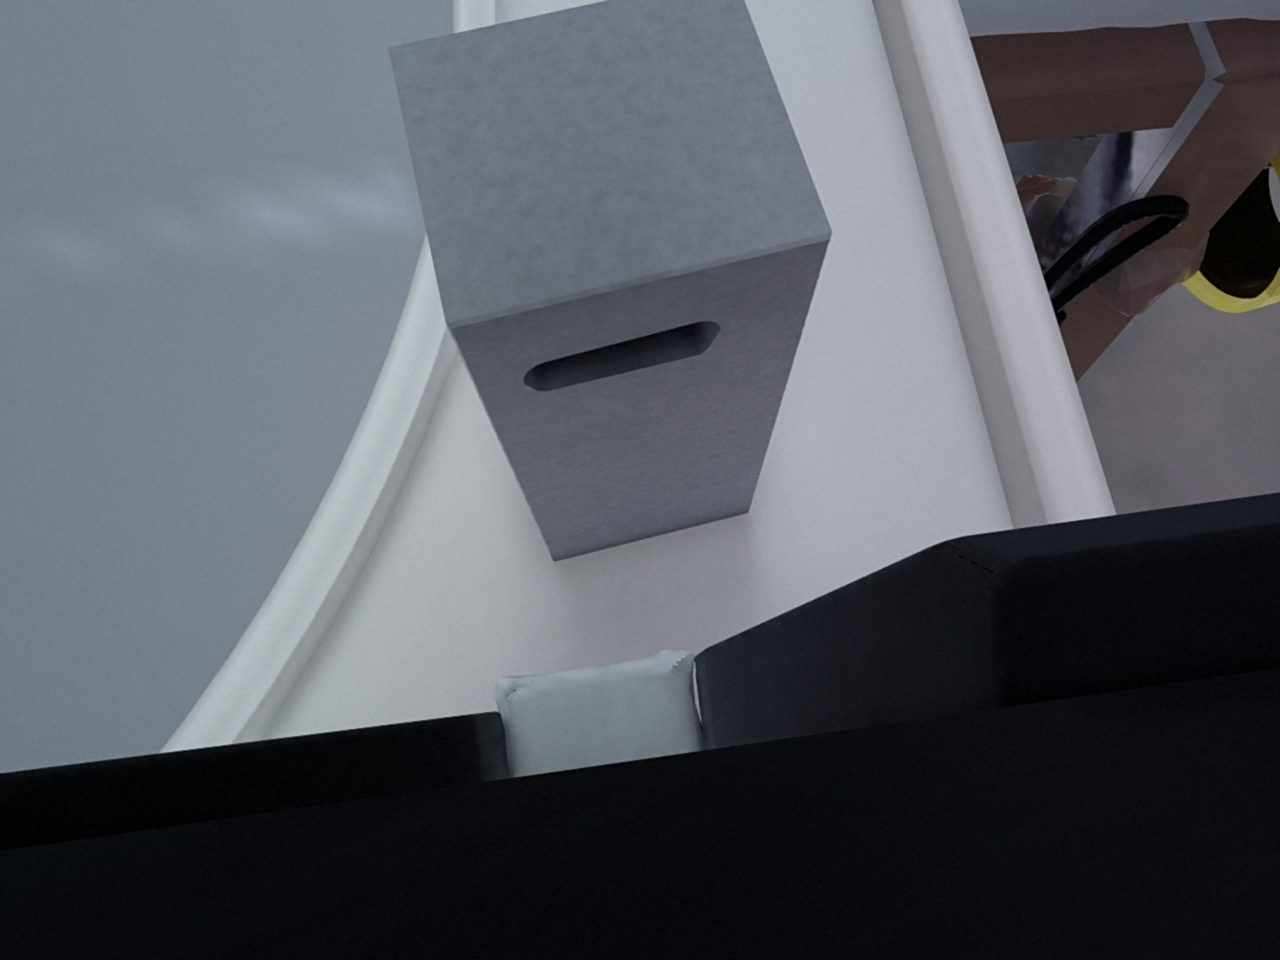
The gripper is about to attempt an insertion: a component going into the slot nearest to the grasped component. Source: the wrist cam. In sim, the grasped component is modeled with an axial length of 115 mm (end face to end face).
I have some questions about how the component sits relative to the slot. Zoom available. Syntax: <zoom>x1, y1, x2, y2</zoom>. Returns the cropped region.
<zoom>170, 210, 830, 870</zoom>
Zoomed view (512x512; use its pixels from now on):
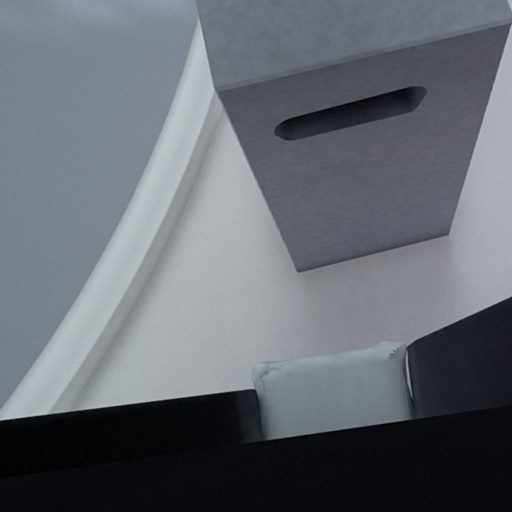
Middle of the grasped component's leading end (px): (327, 348)
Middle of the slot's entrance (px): (350, 114)
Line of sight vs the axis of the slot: 63.6°
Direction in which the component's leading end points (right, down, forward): [-0.14, -0.96, 0.23]
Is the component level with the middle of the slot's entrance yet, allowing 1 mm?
No
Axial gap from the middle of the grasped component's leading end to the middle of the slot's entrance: 33.7 mm
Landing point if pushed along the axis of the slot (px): (278, 139)
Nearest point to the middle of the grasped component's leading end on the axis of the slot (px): (408, 324)
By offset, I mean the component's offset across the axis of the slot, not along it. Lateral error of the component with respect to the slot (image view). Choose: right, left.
Left
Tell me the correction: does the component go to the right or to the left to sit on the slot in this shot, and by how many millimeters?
To the right, 11.9 millimeters
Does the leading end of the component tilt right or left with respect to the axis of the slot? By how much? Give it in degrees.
Right, 6.6°
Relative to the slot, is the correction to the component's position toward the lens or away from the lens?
Toward the lens
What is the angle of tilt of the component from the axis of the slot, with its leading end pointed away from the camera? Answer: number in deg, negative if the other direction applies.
-5.8
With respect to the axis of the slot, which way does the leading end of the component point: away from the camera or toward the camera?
Toward
